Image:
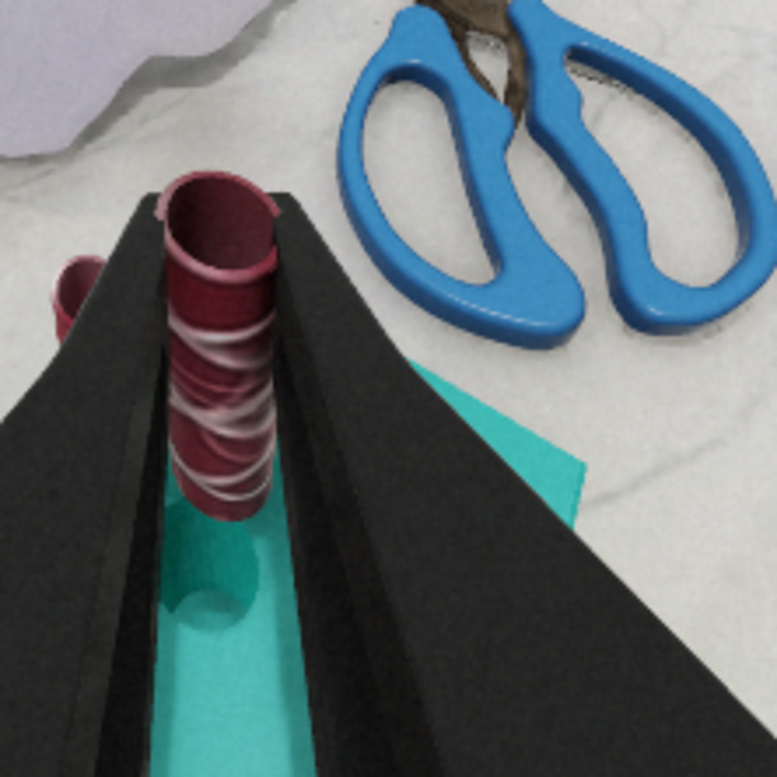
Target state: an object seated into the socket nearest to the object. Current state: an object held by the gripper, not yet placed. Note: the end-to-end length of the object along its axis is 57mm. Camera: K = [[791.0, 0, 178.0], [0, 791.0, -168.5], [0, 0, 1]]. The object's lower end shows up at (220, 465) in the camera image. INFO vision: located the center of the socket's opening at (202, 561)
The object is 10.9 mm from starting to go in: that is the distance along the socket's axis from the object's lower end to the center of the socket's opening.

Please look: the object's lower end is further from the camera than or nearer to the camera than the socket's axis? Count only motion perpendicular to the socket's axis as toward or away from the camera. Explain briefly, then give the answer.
Leading end at (220, 465), socket at (202, 561)
Gap along the axis ≈ 10.9 mm
Pushed straight in, it lands at (224, 499)
Its miss has a component of 56.0 px further from the camera
Scale that way ≈ 8.25 px/mm
Offset = 56.0 / 8.25 = 6.8 mm
Final answer: Further
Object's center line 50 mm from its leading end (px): (220, 257)
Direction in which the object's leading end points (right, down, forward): [0.03, 0.88, 0.48]
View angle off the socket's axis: 19 deg
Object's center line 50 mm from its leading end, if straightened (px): (196, 257)
